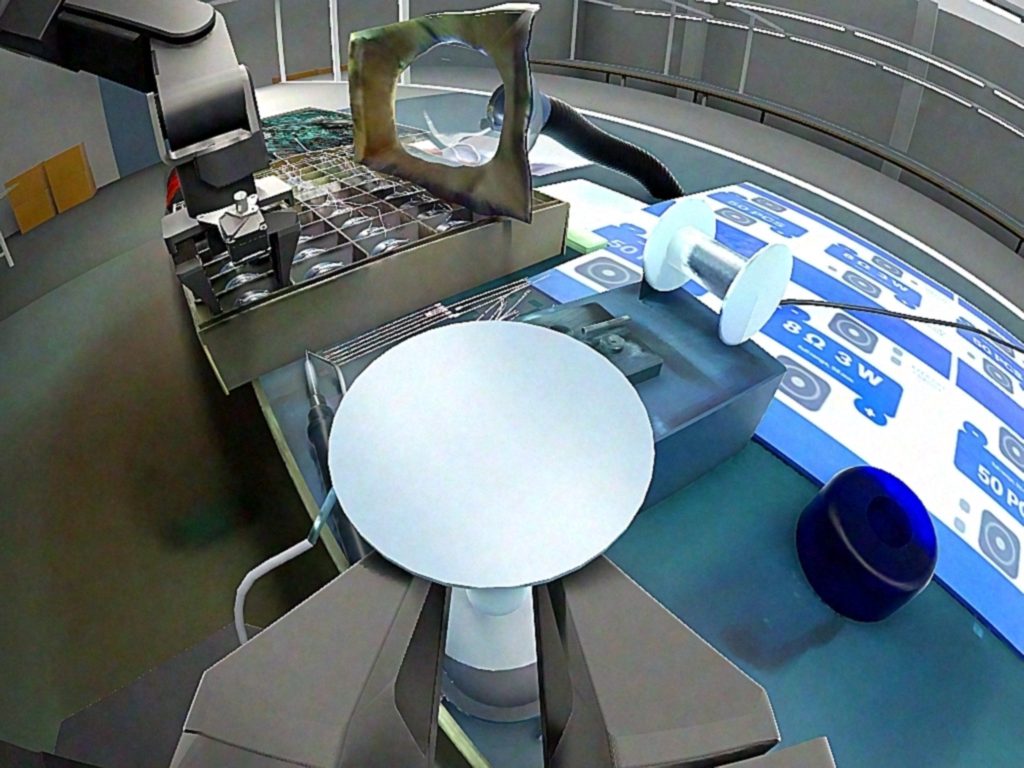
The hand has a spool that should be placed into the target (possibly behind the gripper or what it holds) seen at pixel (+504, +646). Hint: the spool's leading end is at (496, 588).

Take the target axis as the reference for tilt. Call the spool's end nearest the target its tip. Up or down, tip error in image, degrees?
Up 4.6°
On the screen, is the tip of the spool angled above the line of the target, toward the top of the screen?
Yes
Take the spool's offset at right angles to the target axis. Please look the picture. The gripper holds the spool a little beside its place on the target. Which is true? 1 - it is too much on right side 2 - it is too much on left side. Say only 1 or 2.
2
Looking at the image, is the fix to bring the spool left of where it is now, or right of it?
The fix is to bring it right.
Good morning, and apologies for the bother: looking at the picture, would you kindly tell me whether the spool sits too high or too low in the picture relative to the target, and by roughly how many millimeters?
Too low, by 1.5 mm
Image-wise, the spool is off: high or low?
Low
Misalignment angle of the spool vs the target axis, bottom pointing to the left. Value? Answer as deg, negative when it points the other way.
-0.5
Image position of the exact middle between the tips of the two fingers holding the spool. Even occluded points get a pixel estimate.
(493, 498)
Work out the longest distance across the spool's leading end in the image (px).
168 px
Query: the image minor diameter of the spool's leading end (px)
154 px
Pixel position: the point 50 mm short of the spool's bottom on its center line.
(495, 526)
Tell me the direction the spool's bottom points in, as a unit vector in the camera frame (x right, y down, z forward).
[-0.02, 0.68, 0.73]
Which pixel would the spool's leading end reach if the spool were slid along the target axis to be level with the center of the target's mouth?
(496, 649)
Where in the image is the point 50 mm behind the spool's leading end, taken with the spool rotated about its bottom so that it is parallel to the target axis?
(498, 511)
